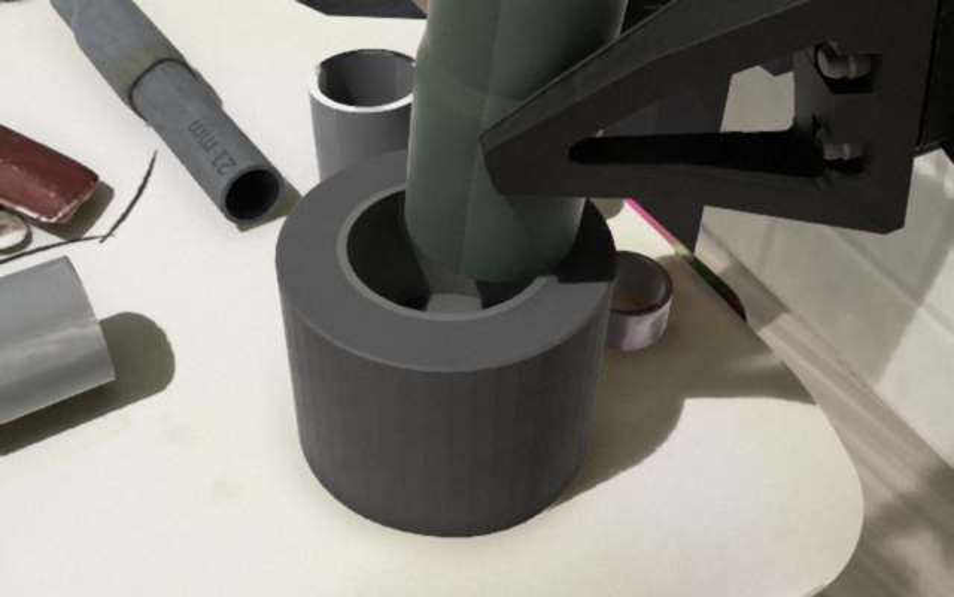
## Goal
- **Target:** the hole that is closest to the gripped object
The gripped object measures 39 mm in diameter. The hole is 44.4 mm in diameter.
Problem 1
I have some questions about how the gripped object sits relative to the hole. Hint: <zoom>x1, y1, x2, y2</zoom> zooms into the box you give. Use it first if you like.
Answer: <zoom>260, 0, 720, 460</zoom>
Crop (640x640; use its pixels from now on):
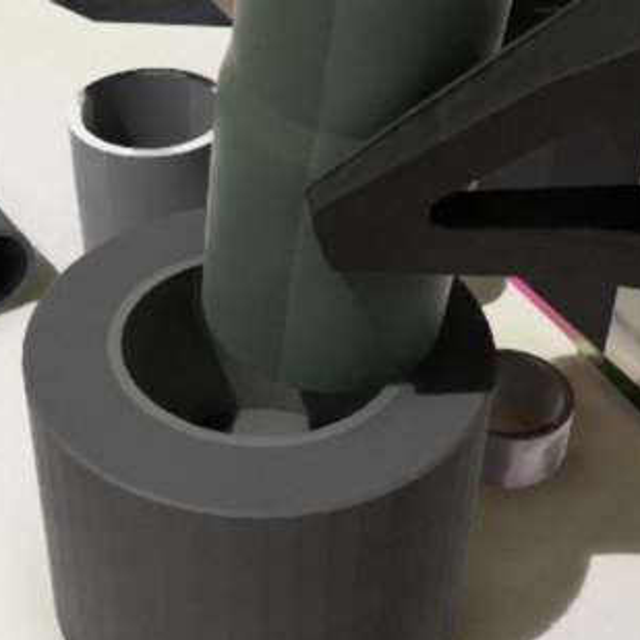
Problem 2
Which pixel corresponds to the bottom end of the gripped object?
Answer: (322,302)
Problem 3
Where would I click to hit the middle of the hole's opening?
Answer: (260,340)
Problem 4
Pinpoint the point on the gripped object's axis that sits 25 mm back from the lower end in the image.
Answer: (340,187)
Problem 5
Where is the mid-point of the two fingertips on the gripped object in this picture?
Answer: (278,125)
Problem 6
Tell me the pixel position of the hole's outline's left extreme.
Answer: (120,336)
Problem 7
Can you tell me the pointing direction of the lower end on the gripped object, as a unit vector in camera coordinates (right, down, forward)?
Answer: [-0.10, 0.63, 0.77]
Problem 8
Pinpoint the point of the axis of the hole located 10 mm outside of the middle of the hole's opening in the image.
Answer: (260,291)
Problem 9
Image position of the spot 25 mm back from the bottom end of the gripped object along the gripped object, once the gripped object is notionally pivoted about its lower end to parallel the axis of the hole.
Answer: (327,173)
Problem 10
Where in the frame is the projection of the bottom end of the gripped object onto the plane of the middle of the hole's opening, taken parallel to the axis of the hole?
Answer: (321,315)
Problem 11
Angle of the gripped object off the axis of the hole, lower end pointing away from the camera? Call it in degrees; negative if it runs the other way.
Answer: 7
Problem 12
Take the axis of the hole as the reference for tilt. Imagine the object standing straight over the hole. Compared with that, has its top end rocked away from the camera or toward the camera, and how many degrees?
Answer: Toward the camera, 7 degrees.
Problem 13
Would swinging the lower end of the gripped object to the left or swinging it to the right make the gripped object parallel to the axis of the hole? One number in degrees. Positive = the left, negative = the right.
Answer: -4
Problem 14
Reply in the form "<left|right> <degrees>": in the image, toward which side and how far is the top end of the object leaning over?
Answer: right 4
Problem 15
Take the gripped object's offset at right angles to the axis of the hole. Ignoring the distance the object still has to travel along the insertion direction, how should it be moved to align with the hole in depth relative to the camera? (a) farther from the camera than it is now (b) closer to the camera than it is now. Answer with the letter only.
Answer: b
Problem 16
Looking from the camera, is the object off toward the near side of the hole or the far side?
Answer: Far side
